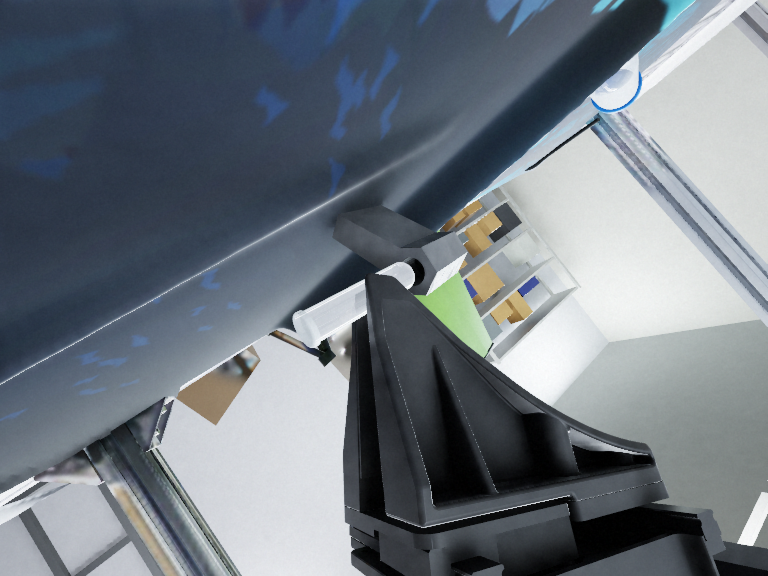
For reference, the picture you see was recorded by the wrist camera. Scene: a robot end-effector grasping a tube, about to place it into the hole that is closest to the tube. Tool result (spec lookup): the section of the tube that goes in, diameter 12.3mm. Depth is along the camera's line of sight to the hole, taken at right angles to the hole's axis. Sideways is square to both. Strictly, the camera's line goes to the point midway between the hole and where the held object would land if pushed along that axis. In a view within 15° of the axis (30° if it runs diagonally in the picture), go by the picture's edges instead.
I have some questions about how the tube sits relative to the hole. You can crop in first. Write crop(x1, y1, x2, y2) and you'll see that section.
crop(330, 210, 460, 340)
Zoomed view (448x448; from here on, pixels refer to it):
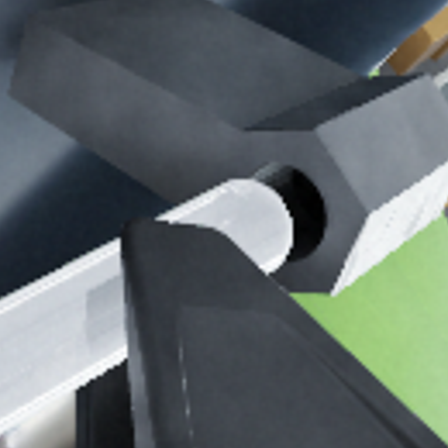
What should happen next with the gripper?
Tilt the tube's back end 19.4° closer to the camera, pivoting on its leading end. Then slide it straight in.
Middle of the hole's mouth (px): (279, 213)
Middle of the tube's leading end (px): (273, 212)
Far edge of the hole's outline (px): (241, 234)
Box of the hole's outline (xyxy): [234, 163, 326, 262]
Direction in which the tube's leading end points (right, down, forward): [0.72, -0.41, 0.56]
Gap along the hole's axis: 1.3 mm
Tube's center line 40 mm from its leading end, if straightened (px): (88, 319)
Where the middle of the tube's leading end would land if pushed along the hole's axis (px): (278, 209)
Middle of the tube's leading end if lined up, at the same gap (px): (274, 216)
